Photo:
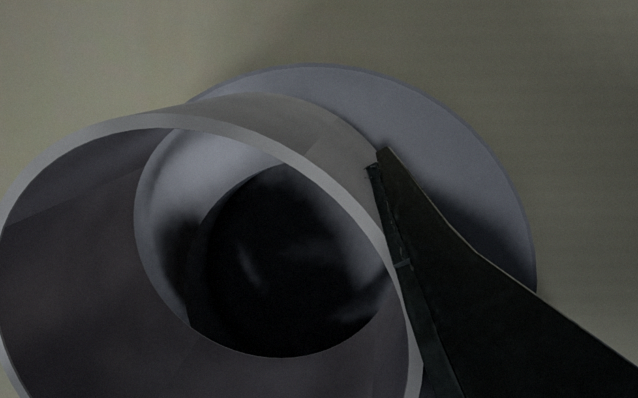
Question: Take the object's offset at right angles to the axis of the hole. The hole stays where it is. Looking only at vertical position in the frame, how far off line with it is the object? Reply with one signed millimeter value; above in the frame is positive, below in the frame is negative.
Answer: +18.7 mm
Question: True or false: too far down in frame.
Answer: False
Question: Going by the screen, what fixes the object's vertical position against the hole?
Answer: Bring it lower
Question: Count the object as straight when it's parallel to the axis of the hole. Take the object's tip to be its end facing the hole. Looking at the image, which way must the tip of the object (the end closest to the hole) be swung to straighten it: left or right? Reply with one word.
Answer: left
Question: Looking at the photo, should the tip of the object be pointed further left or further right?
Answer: It should be pointed further left.
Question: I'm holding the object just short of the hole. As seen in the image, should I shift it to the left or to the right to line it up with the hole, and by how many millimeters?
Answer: To the right, 14.1 mm
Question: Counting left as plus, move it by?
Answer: -14.1 mm
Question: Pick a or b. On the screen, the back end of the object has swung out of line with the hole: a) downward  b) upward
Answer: a
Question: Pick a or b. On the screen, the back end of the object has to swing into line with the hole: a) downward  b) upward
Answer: b
